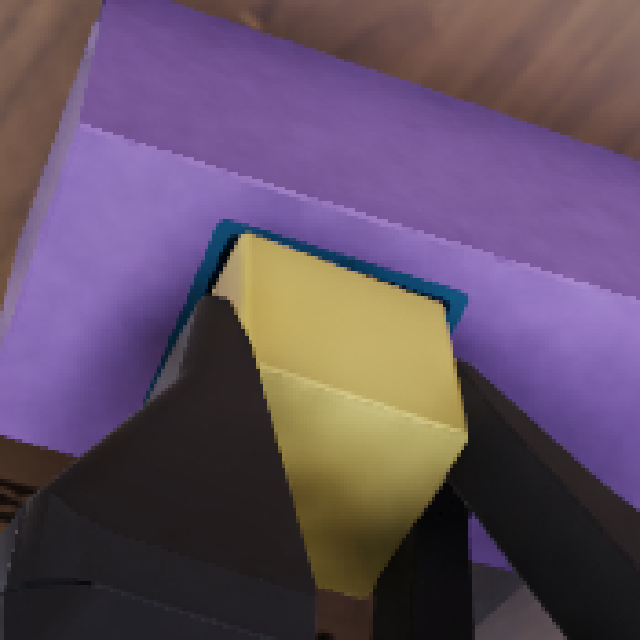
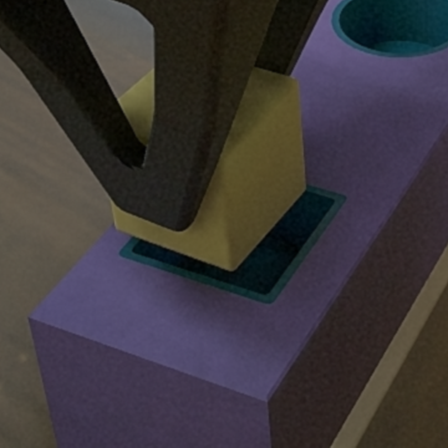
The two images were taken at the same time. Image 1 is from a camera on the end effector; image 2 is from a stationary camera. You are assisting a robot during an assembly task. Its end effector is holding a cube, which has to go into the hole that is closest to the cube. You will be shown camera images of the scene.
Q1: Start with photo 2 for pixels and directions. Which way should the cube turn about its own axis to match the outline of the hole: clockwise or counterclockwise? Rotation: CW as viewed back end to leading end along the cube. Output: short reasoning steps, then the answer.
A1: Across its leading end, its midline runs from (155, 190) to (272, 230)
Matched to the hole, that would run from (153, 193) to (274, 227)
So it's rolled about 4° clockwise
So: Counterclockwise
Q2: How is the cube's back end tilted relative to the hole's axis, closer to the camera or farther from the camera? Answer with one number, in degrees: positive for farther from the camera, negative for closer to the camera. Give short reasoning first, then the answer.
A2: Leading end at (212, 210)
10 mm back along its center line: (207, 167)
If it were straight, that would be at (208, 168)
The difference has a component of 0.6 px farther from the camera
At about 3.48 px/mm, that's 0.6 / 3.48 = 0.2 mm
Its back end leans asin(0.2 / 10) = 1° that way, so its leading end points closer to the camera
So: 1
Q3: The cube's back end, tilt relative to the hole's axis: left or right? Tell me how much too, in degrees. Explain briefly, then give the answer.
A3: Leading end at (212, 210)
10 mm back along its center line: (207, 167)
If it were straight, that would be at (208, 168)
The difference has a component of 0.9 px left
At about 5.61 px/mm, that's 0.9 / 5.61 = 0.2 mm
Its back end leans asin(0.2 / 10) = 1° that way, so its leading end points right
So: 1° left
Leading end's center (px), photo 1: (300, 350)
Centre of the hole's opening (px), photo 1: (300, 358)
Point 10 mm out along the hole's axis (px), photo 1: (302, 410)
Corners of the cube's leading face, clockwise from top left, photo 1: (243, 227), (446, 301), (351, 459), (158, 395)
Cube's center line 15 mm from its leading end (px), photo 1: (304, 429)
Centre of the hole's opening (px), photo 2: (235, 224)
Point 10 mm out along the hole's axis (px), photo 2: (231, 183)
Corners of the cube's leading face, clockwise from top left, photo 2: (113, 231), (194, 153), (308, 189), (233, 274)
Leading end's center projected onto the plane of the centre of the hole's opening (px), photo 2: (214, 224)
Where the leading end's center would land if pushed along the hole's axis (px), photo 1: (299, 332)
